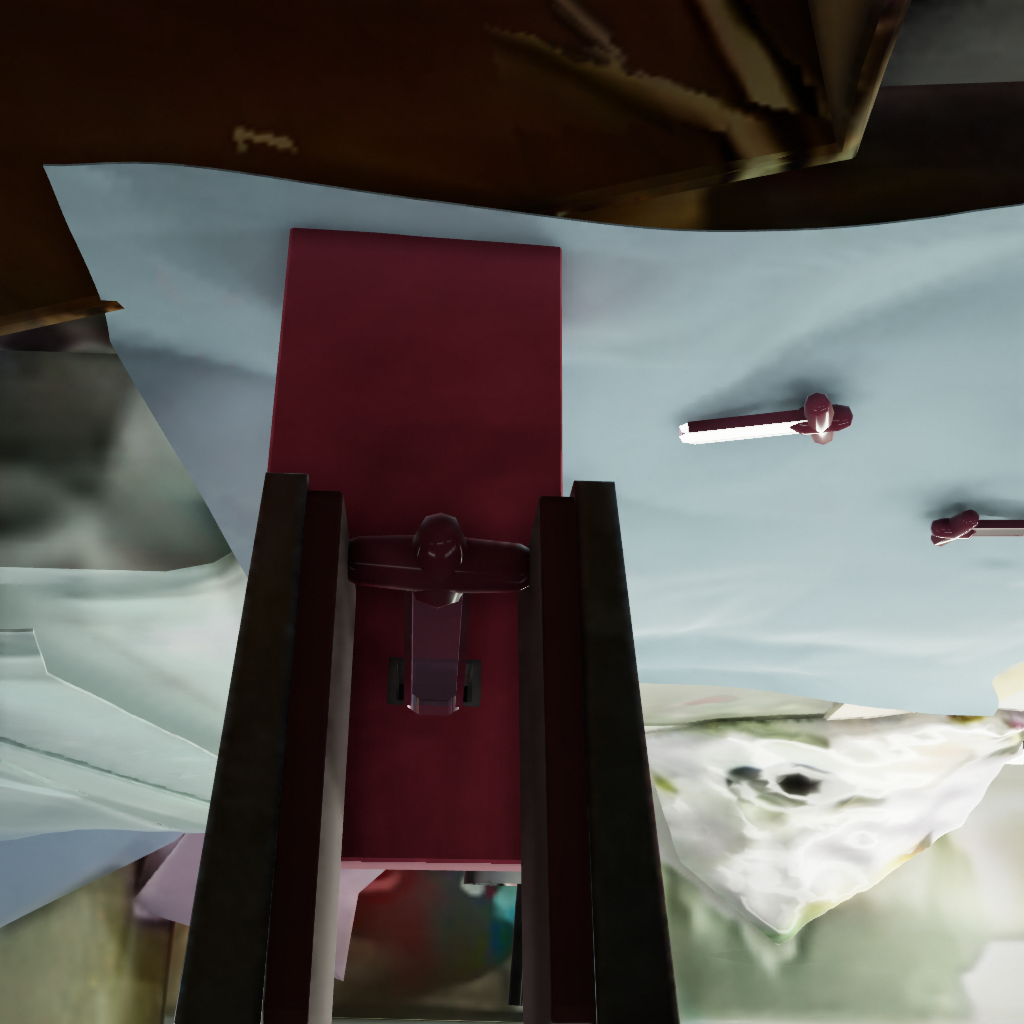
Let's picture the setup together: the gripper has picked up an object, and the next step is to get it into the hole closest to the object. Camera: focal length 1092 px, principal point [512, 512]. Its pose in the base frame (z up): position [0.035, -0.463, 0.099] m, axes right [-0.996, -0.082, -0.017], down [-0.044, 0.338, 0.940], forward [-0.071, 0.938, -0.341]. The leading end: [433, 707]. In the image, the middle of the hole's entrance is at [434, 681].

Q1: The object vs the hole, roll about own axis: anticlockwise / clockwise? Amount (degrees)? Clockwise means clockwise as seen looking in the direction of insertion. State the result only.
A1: Clockwise, 1.0°
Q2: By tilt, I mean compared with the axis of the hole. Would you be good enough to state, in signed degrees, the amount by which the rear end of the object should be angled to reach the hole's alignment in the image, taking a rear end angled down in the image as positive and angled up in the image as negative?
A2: +21.4°
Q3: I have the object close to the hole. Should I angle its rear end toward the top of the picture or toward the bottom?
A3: Bottom
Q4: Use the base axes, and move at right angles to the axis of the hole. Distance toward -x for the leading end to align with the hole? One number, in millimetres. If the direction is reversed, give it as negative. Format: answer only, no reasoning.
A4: 0.0
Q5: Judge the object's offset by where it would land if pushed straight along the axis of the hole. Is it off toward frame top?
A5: No
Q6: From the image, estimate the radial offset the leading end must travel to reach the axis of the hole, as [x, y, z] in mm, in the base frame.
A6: [0.0, 0.0, -3.2]
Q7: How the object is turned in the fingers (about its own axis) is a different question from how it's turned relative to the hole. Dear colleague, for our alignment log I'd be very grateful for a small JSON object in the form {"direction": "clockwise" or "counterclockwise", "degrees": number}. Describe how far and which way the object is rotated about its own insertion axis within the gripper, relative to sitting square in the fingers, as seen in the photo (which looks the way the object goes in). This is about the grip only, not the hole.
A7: {"direction": "clockwise", "degrees": 1.7}
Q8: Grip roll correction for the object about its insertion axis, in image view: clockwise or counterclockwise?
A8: counterclockwise
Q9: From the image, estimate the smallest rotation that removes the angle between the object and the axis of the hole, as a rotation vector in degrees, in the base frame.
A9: [-21, 0, 0]
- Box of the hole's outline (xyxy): [395, 661, 472, 702]
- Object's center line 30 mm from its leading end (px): [440, 533]
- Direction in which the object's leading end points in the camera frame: [-0.07, 0.66, 0.75]
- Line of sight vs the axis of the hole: 11.0°
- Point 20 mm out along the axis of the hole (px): [437, 641]
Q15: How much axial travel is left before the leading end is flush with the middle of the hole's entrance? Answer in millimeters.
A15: Can't tell exactly from nearly end-on: roughly 0 to 10 mm. A side view would help.
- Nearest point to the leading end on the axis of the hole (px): [434, 678]
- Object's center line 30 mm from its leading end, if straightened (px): [438, 647]
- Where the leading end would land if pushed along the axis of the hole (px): [433, 709]
